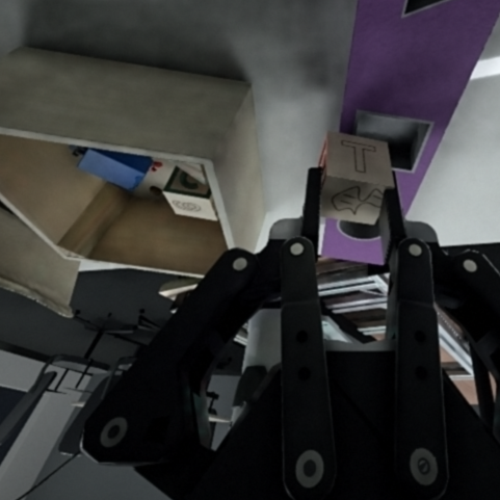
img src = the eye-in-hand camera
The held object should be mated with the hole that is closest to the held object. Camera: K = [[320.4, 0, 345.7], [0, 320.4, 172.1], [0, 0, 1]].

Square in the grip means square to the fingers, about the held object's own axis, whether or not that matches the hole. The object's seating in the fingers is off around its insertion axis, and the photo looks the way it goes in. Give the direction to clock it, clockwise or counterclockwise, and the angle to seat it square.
counterclockwise, 12°
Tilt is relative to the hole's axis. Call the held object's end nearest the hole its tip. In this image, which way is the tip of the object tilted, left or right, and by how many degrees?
Left, 6 degrees
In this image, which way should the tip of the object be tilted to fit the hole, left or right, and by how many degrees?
Right, 6 degrees
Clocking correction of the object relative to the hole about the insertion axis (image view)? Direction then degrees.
CCW 8 deg
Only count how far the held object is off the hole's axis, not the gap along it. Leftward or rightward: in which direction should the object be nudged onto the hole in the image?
Rightward
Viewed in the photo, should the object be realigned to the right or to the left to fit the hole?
Right
